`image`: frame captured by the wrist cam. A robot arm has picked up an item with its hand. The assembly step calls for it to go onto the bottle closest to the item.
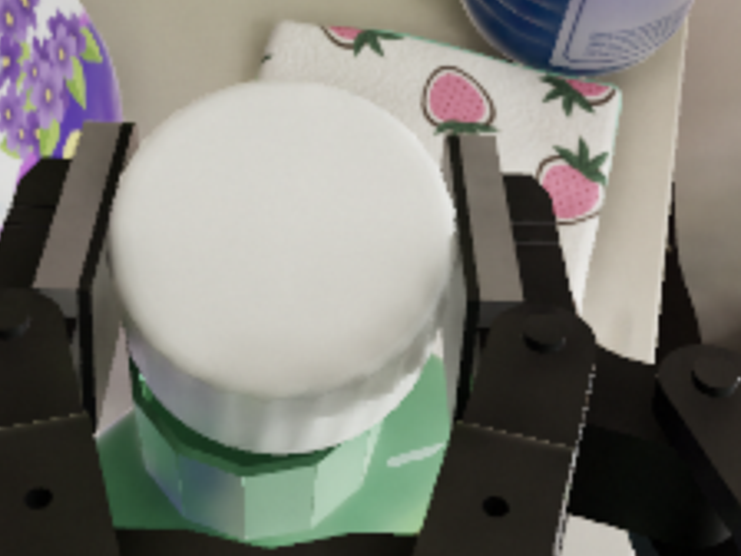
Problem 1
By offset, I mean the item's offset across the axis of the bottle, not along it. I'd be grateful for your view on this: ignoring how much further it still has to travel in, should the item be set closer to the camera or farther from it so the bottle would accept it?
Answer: closer

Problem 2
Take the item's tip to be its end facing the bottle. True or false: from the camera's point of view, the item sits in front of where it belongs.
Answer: False

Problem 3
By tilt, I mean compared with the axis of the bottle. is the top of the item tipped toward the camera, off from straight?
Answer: yes

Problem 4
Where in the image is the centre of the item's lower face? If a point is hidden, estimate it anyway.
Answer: (282, 303)

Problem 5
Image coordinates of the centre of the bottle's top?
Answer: (259, 343)

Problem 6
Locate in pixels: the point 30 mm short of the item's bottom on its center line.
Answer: (285, 238)

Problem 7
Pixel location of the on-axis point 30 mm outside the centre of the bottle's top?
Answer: (259, 248)

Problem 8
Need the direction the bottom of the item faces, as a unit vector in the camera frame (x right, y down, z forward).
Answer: [-0.08, 0.44, 0.89]

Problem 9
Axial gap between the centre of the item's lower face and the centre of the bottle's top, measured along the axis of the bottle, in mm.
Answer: 5.2 mm

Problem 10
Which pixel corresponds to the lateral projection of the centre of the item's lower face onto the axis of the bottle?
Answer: (259, 328)

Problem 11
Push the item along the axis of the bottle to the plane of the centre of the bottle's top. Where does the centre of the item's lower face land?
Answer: (282, 318)

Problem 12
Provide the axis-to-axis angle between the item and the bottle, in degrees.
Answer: 9°
